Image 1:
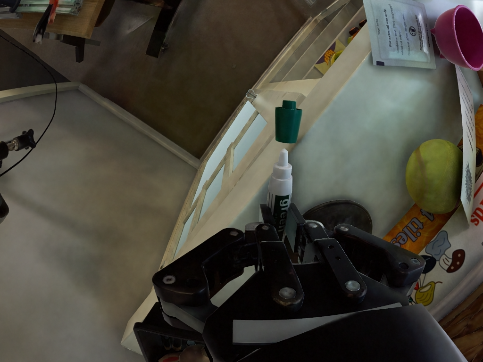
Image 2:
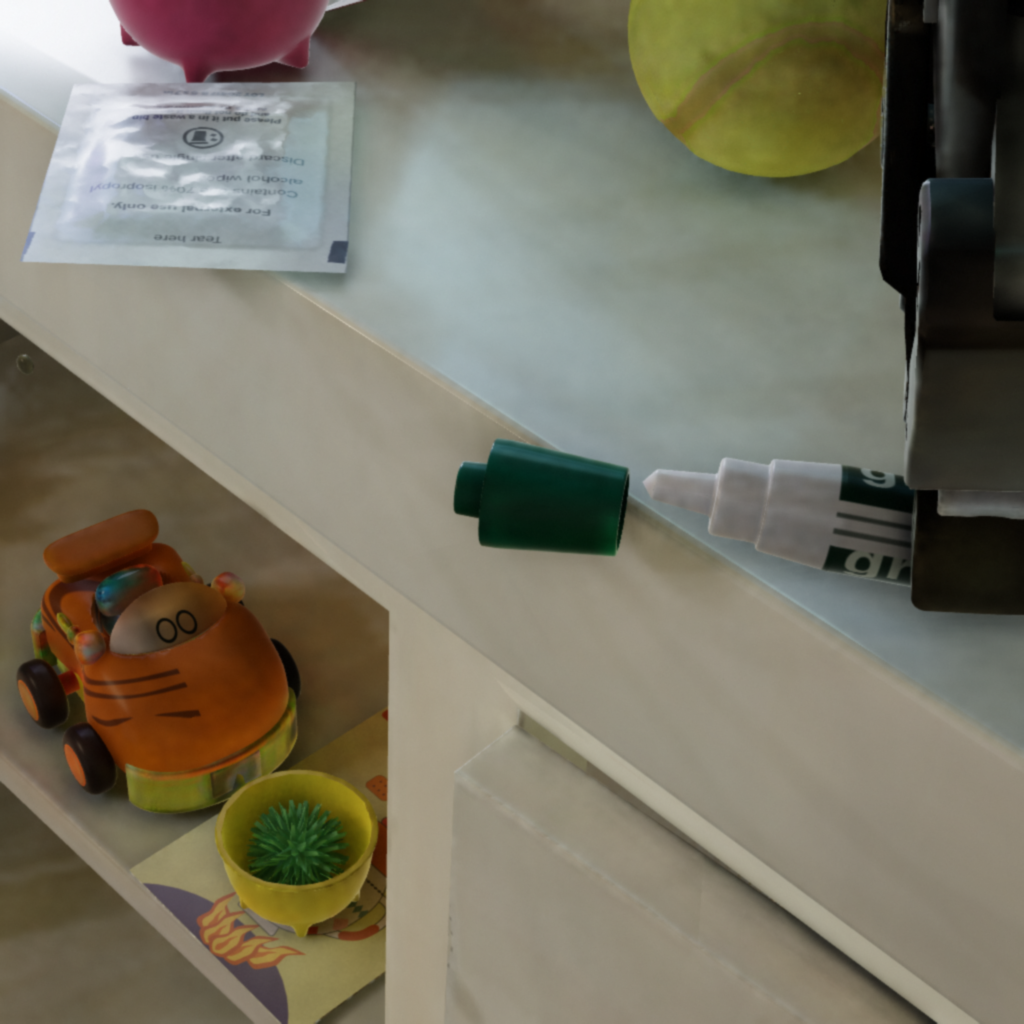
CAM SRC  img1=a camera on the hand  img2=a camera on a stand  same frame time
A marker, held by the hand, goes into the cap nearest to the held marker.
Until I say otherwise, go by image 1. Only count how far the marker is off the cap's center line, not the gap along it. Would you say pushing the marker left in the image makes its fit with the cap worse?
Yes
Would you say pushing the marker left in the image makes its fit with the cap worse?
Yes
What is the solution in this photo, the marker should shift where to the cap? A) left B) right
B
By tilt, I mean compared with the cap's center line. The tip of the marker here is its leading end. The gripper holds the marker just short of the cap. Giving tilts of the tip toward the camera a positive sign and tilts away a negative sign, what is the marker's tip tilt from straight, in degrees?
+4.1°
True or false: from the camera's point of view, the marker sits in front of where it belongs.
True
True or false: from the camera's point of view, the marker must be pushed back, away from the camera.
True
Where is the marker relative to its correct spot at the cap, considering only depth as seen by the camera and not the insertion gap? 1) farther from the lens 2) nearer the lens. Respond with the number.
2
